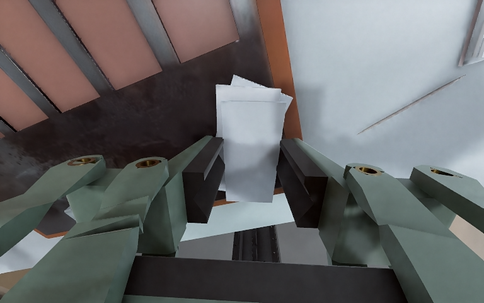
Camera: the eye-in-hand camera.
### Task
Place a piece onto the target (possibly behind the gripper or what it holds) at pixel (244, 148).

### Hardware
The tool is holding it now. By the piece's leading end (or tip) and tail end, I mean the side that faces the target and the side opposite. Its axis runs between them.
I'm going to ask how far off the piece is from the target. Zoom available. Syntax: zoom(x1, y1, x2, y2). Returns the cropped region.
zoom(170, 20, 380, 230)
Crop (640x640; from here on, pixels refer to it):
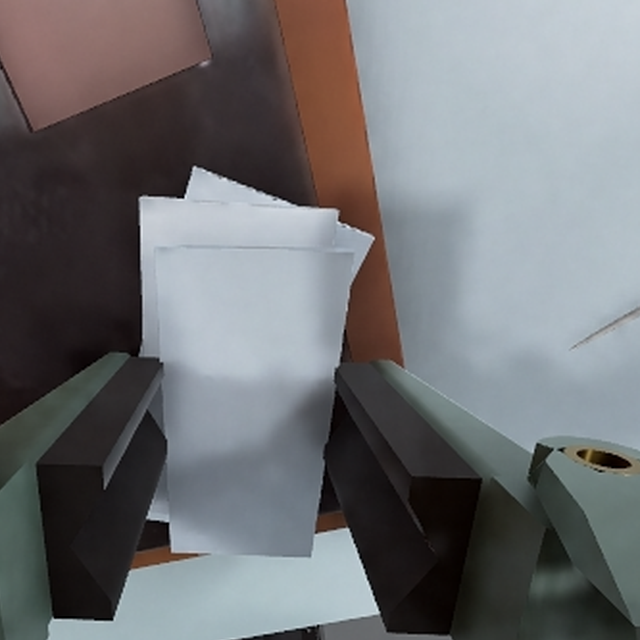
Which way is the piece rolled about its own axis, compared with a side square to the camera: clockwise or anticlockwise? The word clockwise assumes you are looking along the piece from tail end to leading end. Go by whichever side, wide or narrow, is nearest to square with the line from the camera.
clockwise
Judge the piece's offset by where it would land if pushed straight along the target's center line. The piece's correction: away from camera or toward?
Toward the camera.
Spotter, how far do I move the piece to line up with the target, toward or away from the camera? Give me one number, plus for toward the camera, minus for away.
+6 mm
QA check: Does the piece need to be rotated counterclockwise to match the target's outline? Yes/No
No
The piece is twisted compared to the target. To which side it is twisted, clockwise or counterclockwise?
Counterclockwise
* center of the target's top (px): (225, 390)
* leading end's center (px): (246, 424)
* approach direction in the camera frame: [0.05, -0.52, 0.85]
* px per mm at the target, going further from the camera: 4.0
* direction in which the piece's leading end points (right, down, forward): [0.04, -0.50, 0.86]
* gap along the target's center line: 3 mm
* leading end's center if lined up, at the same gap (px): (225, 397)
